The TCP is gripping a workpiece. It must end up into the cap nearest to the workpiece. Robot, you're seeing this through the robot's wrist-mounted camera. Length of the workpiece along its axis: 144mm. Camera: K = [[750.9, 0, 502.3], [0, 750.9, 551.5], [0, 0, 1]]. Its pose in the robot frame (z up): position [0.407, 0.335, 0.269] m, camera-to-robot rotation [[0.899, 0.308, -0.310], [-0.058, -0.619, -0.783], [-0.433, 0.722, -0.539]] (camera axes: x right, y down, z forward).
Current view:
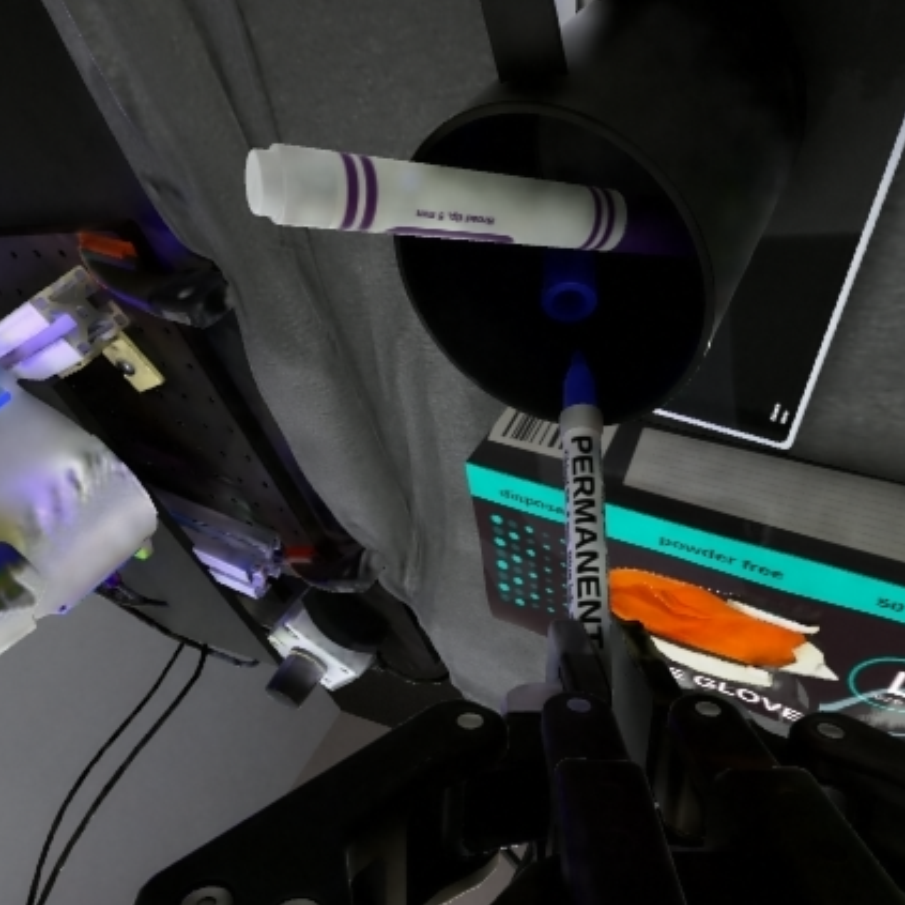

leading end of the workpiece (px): (577, 351)
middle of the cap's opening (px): (569, 303)
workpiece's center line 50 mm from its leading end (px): (584, 503)
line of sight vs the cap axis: 45 deg
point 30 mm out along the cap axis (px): (570, 385)
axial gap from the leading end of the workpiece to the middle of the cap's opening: 0.016 m
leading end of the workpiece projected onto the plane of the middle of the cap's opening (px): (576, 310)
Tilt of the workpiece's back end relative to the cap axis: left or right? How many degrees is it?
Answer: right, 1 deg
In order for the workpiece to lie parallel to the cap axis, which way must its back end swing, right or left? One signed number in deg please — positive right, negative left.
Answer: -1
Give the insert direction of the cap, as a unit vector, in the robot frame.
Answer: [-0.39, 0.20, -0.90]
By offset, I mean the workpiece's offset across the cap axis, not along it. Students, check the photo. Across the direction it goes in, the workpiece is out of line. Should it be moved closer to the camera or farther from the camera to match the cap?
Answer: Closer
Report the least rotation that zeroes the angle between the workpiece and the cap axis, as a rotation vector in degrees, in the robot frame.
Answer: [0, -1, 0]
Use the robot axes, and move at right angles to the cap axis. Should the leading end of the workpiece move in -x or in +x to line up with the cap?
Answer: -x
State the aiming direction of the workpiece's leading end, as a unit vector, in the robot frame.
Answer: [-0.41, 0.20, -0.89]
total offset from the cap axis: 0.004 m
